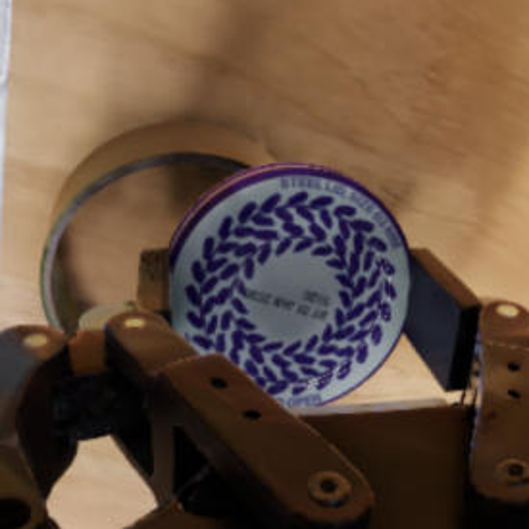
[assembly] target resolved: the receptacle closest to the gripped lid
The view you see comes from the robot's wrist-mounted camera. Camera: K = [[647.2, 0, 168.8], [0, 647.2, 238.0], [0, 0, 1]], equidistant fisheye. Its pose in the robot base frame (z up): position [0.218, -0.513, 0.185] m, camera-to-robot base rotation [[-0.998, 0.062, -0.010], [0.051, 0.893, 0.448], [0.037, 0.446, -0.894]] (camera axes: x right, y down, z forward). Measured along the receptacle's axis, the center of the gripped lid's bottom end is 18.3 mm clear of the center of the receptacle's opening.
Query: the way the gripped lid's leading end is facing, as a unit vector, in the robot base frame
[-0.01, 0.22, -0.98]
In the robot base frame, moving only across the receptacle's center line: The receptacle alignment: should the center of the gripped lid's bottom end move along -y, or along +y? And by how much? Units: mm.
+y, 9.4 mm
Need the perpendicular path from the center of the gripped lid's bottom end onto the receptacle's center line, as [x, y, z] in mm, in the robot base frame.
[26.9, 9.4, 0.0]
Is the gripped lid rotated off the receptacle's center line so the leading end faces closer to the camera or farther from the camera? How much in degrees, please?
farther, 12.5°
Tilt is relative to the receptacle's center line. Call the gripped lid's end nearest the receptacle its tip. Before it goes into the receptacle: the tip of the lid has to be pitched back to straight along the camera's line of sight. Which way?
Toward the lens
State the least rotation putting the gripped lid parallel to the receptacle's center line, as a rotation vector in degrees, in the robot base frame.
[-13, 0, 0]
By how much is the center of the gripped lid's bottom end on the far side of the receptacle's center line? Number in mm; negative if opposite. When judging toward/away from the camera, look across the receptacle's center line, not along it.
-4.1
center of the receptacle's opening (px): [181, 289]
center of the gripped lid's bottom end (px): [286, 287]
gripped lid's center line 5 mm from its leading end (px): [290, 294]
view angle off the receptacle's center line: 31.2°
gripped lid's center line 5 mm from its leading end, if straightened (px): [290, 297]
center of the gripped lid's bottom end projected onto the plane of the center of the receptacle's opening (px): [274, 255]
